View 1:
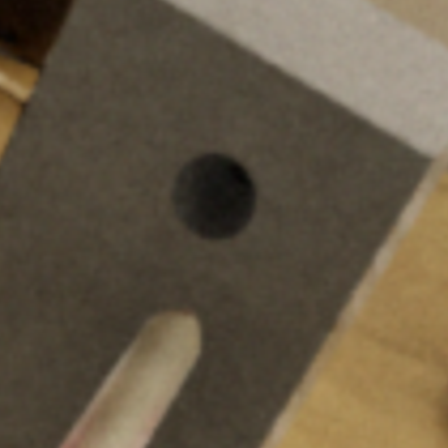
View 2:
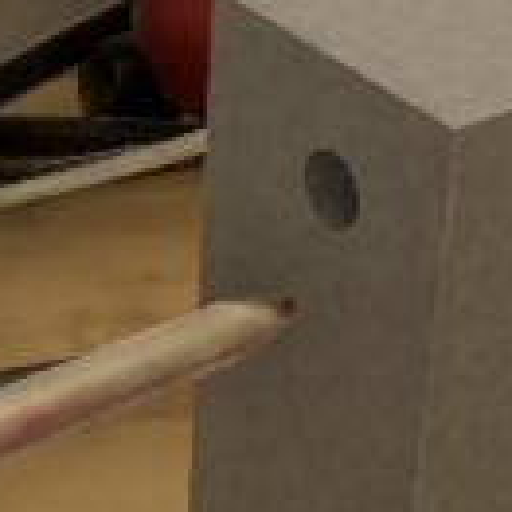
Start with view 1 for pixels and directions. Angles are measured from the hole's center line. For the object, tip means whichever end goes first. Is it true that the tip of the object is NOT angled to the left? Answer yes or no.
no
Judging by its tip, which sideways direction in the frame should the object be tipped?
Right
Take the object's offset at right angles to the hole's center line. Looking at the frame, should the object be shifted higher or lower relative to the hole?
Higher
